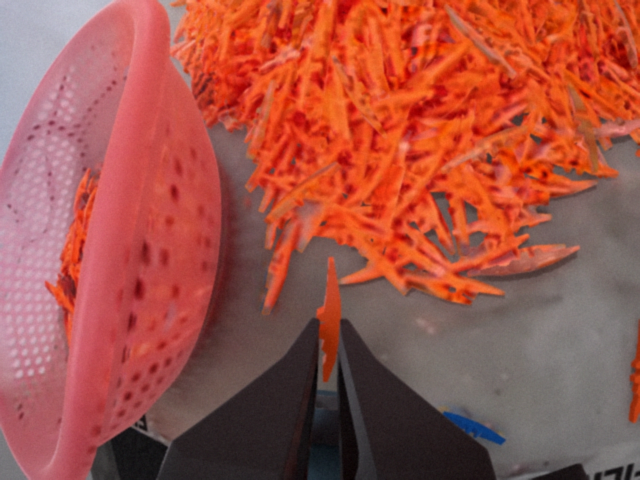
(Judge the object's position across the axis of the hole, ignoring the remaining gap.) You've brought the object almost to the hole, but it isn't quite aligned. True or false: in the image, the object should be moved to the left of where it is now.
False

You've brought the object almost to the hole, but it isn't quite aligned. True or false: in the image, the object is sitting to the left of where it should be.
True

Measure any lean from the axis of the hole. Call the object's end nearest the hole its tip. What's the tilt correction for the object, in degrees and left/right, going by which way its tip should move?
4° left

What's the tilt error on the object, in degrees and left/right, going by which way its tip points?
4° right

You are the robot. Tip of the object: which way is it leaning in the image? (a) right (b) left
a
